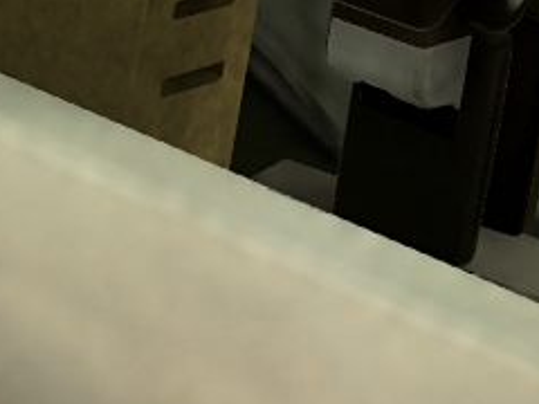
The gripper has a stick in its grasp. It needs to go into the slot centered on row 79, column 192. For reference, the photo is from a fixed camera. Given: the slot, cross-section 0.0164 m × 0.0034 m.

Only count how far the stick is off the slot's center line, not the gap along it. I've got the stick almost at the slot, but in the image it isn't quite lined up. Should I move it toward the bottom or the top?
top
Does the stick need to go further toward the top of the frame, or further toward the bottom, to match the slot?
Further toward the top
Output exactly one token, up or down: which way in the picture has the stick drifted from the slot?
down
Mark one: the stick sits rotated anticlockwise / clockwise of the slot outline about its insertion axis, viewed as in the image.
anticlockwise
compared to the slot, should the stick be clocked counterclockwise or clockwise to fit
clockwise
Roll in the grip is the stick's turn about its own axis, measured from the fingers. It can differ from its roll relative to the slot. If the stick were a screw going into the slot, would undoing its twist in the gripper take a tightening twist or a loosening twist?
It would take a tightening twist of 7 degrees.
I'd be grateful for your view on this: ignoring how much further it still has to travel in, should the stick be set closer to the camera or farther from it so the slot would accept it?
farther
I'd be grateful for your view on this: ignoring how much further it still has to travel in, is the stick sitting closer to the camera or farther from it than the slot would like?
closer
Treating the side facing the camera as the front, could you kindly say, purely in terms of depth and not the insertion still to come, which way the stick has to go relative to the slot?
Toward the back
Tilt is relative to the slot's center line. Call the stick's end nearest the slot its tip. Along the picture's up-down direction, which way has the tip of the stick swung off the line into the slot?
Downward
